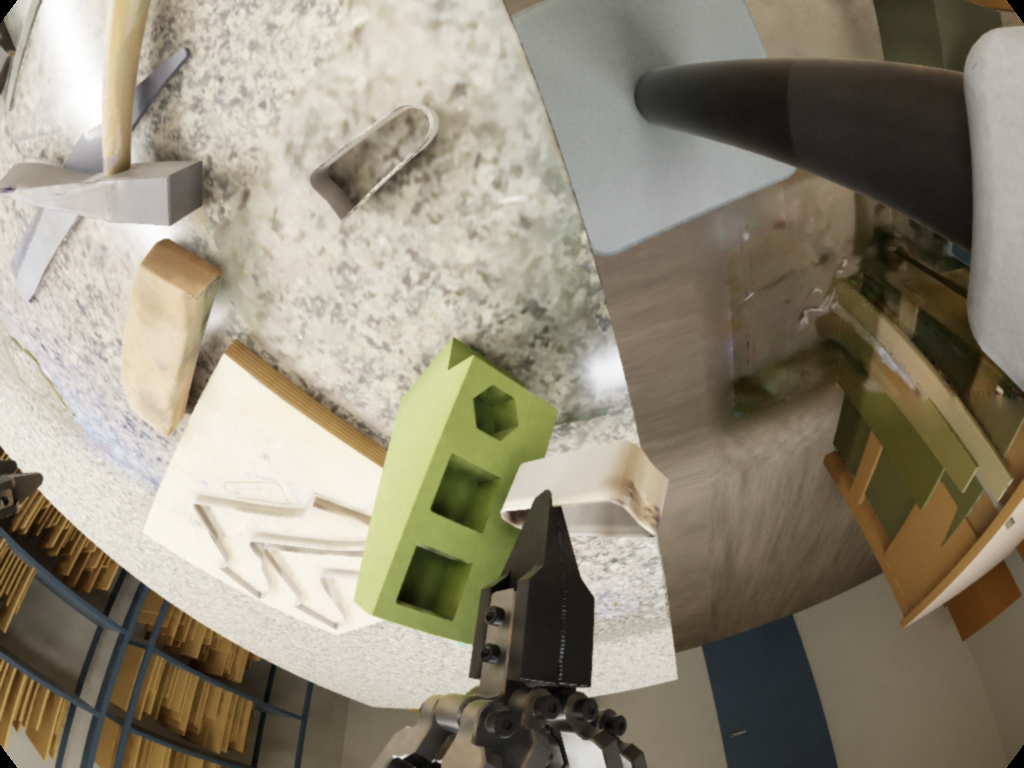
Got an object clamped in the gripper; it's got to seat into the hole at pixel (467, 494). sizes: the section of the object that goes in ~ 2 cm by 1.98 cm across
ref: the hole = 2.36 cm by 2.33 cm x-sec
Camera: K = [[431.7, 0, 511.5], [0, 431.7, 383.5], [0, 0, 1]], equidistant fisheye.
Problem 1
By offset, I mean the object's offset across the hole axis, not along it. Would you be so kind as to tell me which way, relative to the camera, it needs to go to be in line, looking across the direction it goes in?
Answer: Toward the camera
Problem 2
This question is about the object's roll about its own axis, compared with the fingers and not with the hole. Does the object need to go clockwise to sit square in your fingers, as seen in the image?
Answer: No
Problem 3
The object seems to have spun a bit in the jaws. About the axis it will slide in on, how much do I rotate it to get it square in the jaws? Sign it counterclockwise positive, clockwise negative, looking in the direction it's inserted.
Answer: 7°
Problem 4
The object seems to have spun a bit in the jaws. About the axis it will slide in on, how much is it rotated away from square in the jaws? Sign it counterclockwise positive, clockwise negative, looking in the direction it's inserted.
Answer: -7°
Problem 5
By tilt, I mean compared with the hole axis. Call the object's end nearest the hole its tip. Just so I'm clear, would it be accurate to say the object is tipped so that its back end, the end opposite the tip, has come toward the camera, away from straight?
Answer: No
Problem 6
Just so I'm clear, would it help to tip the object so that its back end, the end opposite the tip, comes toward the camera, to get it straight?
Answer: Yes
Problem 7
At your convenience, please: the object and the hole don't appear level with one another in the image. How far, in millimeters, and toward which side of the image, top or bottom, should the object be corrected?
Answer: Toward the top, 3.3 mm
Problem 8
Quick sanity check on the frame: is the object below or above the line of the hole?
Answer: Below
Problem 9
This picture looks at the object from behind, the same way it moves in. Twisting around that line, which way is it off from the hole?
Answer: Clockwise.
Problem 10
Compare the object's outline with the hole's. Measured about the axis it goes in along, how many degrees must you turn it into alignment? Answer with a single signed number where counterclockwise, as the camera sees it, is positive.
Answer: +7 degrees
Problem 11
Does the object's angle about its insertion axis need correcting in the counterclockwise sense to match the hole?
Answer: Yes.
